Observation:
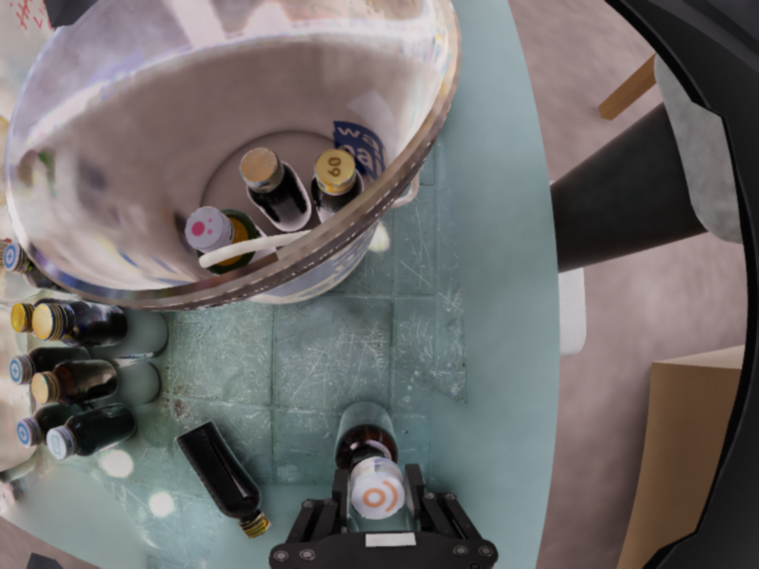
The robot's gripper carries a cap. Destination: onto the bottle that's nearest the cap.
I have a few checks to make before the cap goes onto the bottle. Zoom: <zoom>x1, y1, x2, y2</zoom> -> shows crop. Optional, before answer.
<zoom>320, 420, 420, 520</zoom>
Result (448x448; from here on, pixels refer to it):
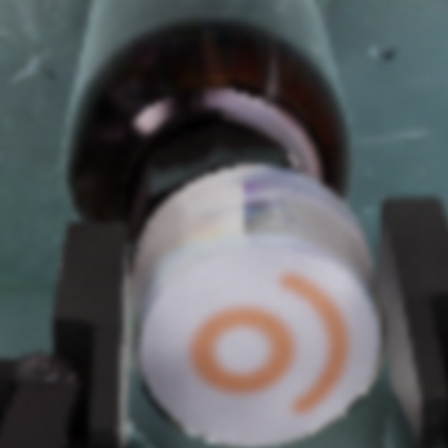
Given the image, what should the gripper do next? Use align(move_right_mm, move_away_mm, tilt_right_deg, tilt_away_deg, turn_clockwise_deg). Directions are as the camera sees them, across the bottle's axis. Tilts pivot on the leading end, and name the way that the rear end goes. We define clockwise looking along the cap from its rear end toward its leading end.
align(-2.7, 1.9, 0, 0, 0)
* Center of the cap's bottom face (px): (249, 276)
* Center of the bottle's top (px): (226, 252)
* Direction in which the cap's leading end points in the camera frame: [-0.06, 0.11, 0.99]
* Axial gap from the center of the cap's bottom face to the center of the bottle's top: 13 mm
